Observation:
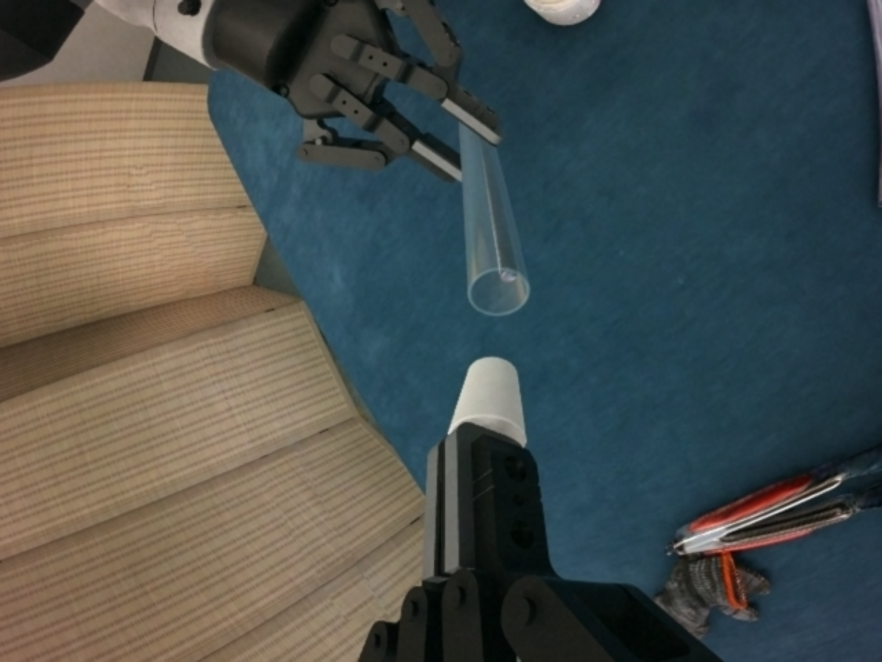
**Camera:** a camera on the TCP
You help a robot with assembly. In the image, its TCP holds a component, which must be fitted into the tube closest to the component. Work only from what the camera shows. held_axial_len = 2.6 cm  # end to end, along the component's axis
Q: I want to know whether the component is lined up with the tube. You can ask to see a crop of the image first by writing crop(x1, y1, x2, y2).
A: crop(370, 230, 610, 470)
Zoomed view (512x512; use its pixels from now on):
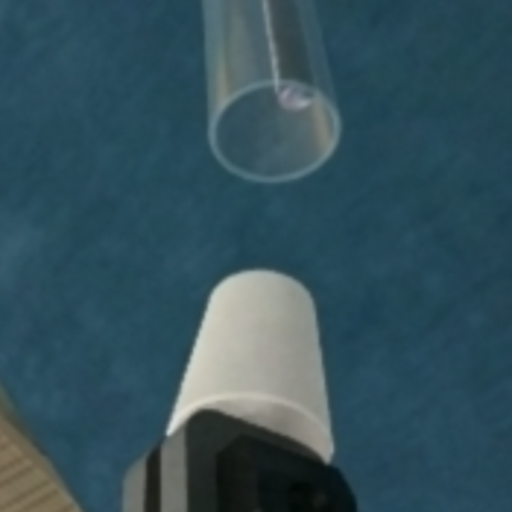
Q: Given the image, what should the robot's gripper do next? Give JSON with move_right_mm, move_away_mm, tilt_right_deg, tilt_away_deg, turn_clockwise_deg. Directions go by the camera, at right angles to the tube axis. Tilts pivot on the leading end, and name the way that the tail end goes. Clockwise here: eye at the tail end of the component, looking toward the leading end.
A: {"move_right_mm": 4.6, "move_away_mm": -8.6, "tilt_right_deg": 6, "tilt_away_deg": 6, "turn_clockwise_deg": 0}
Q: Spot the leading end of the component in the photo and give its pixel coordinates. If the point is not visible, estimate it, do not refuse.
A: [262, 306]
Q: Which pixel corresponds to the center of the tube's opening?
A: [275, 134]
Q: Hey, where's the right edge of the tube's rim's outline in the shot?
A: [334, 128]
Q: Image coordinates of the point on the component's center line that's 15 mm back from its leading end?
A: [255, 385]
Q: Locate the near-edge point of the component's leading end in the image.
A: [258, 266]
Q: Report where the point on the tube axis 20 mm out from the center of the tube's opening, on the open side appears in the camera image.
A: [286, 224]
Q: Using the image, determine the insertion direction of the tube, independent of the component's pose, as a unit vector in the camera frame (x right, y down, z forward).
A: [0.02, -0.70, 0.72]
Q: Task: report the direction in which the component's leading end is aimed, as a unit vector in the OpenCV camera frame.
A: [0.15, -0.62, 0.77]
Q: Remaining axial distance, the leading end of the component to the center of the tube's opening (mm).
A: 27 mm
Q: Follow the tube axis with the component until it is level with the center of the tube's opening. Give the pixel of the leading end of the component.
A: [251, 177]
